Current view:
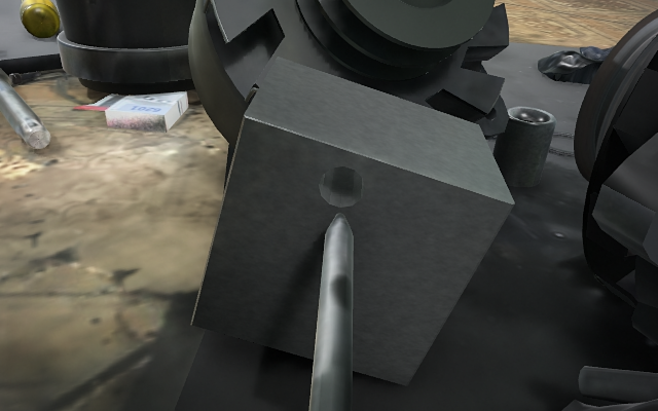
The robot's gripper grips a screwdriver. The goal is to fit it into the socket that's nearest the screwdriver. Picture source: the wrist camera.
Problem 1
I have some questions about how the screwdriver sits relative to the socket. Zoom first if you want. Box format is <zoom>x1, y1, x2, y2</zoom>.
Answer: <zoom>260, 120, 420, 280</zoom>
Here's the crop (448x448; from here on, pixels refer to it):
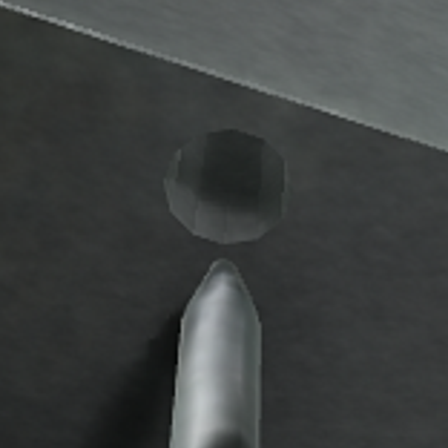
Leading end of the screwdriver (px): (223, 269)
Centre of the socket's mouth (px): (228, 187)
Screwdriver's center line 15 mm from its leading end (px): (218, 367)
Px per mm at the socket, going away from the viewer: 10.1
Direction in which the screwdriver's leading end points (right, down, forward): [0.04, -0.49, 0.87]
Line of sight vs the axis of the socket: 28 degrees

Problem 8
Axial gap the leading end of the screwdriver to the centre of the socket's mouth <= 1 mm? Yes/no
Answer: No
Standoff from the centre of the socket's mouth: 6 mm
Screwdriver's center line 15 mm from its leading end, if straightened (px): (213, 370)
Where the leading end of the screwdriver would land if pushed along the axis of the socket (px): (226, 235)

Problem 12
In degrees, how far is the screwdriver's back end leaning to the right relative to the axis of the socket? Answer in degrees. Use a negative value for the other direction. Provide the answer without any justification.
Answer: 1

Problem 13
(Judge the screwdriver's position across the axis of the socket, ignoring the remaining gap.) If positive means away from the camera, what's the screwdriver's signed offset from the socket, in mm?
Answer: +5 mm
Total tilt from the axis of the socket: 2 degrees
